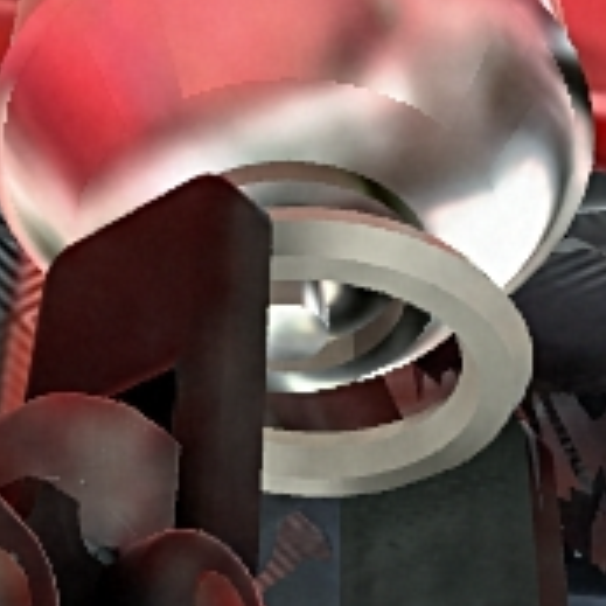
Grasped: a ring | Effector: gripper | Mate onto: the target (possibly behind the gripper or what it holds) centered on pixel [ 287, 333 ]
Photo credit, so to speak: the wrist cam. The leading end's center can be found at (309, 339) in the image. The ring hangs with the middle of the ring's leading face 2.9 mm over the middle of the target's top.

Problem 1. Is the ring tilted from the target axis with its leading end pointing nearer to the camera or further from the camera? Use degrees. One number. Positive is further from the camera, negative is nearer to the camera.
-6
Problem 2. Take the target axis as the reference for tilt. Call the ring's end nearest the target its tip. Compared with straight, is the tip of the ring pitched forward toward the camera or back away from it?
The tip is pitched forward toward the camera.
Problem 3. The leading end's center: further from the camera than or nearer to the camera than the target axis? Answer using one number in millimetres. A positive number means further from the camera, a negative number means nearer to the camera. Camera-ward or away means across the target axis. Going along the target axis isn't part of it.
-2.2
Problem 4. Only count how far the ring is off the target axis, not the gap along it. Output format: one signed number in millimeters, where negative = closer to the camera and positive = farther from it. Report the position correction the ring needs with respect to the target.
2.2
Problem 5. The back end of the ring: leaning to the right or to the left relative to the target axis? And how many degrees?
left, 3°
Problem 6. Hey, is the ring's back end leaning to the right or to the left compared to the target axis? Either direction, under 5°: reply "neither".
neither
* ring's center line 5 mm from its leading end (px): (307, 382)
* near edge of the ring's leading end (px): (307, 200)
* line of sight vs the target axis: 46°
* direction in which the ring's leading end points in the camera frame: [0.10, -0.75, 0.65]
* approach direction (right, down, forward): [0.06, -0.67, 0.74]
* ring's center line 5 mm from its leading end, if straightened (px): (310, 378)
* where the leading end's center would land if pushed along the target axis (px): (309, 317)
